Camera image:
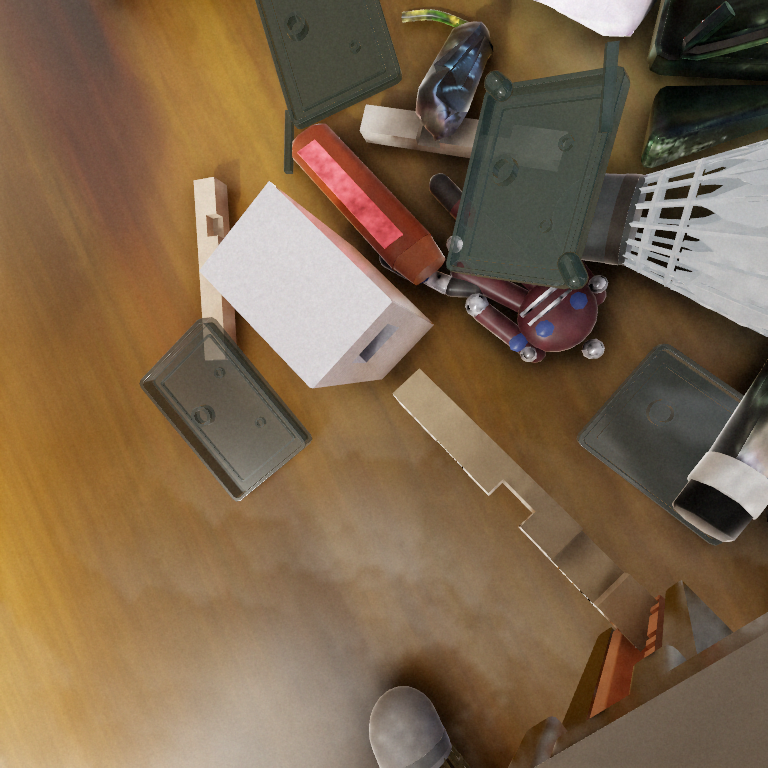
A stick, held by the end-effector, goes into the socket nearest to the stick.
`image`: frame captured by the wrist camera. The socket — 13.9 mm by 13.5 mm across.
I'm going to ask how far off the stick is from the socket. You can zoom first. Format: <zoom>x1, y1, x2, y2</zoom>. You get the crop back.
<zoom>260, 250, 500, 490</zoom>
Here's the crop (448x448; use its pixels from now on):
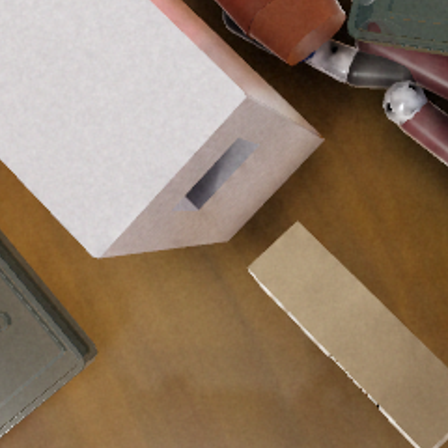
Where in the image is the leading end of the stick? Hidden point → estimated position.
(277, 253)
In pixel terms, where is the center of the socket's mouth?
(217, 176)
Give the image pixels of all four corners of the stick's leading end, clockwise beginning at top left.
(246, 268), (297, 220), (306, 240), (259, 284)
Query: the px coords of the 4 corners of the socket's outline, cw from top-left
(238, 137), (259, 144), (198, 210), (171, 210)
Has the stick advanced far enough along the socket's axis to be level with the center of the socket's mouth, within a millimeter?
no
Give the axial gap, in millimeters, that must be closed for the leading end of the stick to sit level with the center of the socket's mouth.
15 mm
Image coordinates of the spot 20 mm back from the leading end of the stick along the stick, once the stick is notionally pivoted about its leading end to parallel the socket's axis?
(382, 359)
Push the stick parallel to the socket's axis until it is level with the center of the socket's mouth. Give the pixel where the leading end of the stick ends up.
(202, 177)
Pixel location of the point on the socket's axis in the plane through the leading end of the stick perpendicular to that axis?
(289, 248)
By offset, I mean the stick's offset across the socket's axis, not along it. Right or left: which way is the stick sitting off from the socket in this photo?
left
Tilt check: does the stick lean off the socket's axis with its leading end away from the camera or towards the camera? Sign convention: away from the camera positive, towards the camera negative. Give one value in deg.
13
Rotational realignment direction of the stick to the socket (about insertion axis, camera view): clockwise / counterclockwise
counterclockwise
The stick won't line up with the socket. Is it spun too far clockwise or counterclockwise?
It's spun 15° too far clockwise.
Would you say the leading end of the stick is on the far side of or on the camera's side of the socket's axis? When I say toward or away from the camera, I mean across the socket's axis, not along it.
camera's side
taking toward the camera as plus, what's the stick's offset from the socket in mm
+6 mm
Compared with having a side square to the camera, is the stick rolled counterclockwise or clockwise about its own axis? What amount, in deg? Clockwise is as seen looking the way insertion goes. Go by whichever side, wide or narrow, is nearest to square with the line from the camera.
5 deg clockwise
